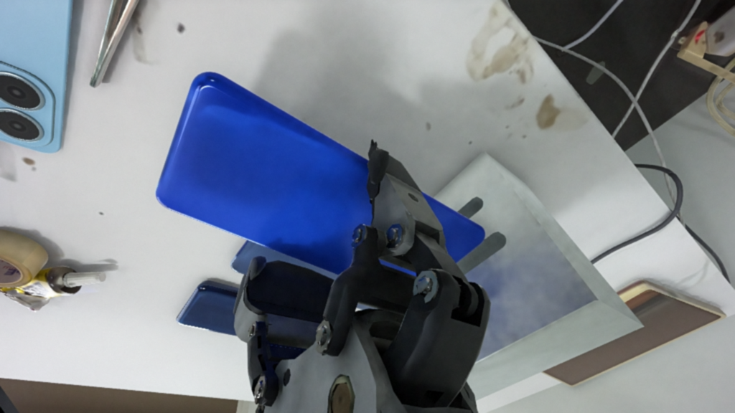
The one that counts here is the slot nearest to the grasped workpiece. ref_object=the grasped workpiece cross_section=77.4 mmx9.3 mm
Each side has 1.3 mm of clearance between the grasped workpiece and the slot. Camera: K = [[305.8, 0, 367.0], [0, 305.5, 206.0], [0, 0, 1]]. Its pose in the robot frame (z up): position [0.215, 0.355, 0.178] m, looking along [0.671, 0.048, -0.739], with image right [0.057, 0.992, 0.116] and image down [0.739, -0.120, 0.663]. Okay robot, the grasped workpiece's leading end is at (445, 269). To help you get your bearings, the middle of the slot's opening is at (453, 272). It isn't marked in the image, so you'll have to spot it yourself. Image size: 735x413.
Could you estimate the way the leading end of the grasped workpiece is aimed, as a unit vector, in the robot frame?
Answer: [0.62, 0.78, 0.09]
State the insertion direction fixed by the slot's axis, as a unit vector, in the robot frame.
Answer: [0.65, 0.76, 0.00]
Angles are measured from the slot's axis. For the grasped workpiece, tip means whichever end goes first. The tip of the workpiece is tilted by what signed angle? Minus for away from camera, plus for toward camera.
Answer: +6°
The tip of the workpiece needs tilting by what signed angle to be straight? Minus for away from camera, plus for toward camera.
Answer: -6°
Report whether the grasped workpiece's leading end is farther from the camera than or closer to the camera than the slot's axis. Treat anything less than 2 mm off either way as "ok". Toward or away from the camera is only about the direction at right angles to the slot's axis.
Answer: Farther
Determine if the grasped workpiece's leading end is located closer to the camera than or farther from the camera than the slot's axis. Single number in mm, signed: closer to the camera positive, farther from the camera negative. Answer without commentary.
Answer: -3.8
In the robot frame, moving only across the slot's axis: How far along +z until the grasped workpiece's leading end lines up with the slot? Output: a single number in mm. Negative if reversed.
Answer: 2.9
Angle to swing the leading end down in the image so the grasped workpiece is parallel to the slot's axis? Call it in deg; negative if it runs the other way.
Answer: -1
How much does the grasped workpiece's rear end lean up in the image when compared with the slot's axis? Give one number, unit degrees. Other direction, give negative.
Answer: 1
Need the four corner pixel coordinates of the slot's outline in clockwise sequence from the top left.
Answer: (409, 295), (499, 227), (509, 243), (413, 310)
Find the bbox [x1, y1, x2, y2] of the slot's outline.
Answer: [409, 227, 509, 310]
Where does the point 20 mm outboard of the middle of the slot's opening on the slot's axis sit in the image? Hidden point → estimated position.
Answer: (431, 263)
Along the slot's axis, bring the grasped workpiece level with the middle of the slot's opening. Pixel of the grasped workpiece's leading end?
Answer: (449, 271)
